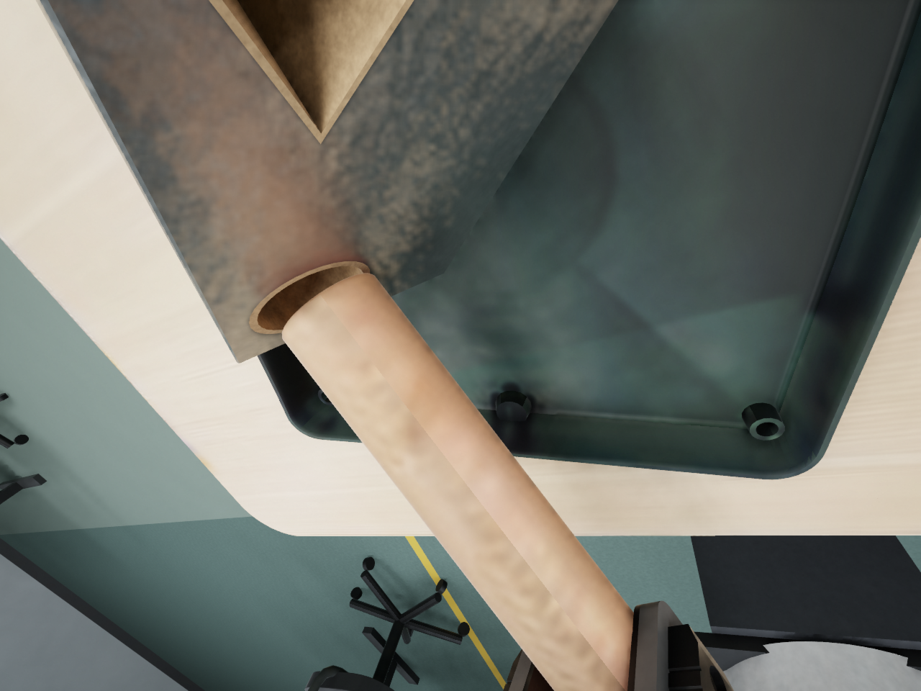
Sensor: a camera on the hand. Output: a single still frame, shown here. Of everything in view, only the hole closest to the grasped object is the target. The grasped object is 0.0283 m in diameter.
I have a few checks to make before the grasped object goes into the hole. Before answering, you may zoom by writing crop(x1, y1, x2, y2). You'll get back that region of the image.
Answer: crop(110, 150, 650, 690)
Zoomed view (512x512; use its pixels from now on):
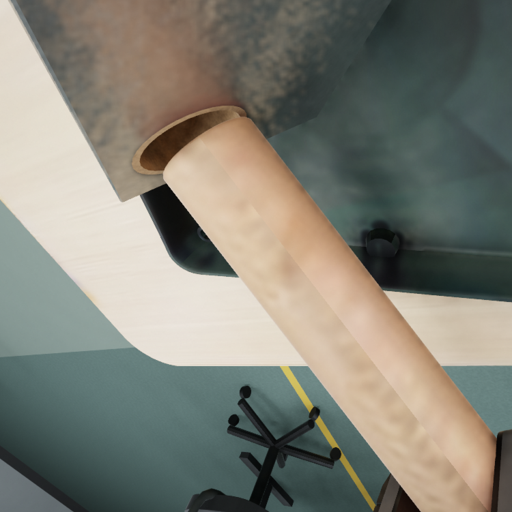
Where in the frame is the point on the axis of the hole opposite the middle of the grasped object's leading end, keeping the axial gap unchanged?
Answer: [199, 151]
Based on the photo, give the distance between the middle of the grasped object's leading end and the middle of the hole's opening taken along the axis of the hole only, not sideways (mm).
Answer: 3.3
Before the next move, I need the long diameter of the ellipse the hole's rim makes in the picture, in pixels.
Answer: 110
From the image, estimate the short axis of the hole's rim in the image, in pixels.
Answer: 41
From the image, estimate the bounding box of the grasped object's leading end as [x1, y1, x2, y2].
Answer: [160, 114, 249, 178]
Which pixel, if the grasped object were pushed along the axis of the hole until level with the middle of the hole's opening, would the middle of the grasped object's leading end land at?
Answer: [201, 137]
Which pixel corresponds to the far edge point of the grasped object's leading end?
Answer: [212, 158]
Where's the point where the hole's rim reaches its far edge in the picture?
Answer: [203, 156]
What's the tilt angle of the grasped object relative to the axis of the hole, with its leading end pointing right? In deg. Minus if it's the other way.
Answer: -7
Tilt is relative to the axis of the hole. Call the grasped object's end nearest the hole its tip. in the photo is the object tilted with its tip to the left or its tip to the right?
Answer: left
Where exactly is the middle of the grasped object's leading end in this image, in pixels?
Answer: [207, 147]
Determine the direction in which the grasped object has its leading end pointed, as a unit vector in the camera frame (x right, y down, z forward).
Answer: [-0.61, -0.79, -0.01]
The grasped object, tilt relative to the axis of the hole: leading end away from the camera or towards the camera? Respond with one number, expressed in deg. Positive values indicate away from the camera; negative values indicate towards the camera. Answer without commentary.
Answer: -5
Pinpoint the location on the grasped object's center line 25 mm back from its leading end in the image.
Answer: [262, 218]
